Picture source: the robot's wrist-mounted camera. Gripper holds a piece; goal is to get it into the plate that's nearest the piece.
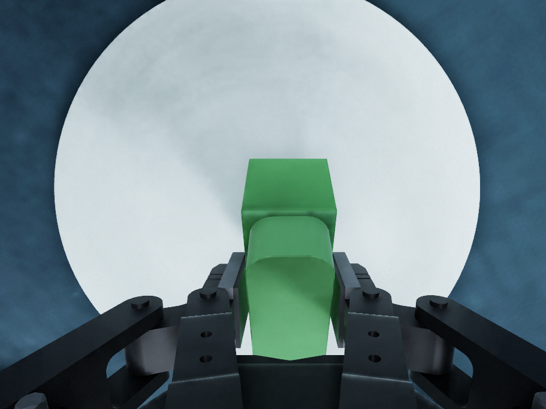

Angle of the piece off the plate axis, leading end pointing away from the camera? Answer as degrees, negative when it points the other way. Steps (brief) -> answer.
If it were straight, the piece would be seen about 17° from end-on
It's seen about 37° from end-on
Its back end leans 37 - 17 = 20° farther from the camera, so its leading end points closer to the camera
Answer: -20

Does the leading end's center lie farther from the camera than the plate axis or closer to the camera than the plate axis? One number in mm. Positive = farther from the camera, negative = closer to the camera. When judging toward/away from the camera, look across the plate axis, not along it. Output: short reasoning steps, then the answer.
Leading end at [287, 220], plate at [264, 218]
Gap along the axis ≈ 12.7 mm
Pushed straight in, it lands at [288, 212]
Its miss has a component of 9.0 px closer to the camera
Scale that way ≈ 1.95 px/mm
Offset = 9.0 / 1.95 = 4.6 mm
Answer: -4.6

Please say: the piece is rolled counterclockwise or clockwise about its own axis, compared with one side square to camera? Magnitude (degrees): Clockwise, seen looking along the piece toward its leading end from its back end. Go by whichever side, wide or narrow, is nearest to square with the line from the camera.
1° clockwise

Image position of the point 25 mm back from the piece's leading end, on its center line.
[288, 257]

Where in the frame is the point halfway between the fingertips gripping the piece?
[289, 280]

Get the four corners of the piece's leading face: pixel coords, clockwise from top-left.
[247, 157], [328, 157], [319, 270], [255, 271]

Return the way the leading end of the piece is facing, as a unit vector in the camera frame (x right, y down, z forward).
[-0.01, -0.62, 0.78]

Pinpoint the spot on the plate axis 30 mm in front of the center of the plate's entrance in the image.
[259, 239]
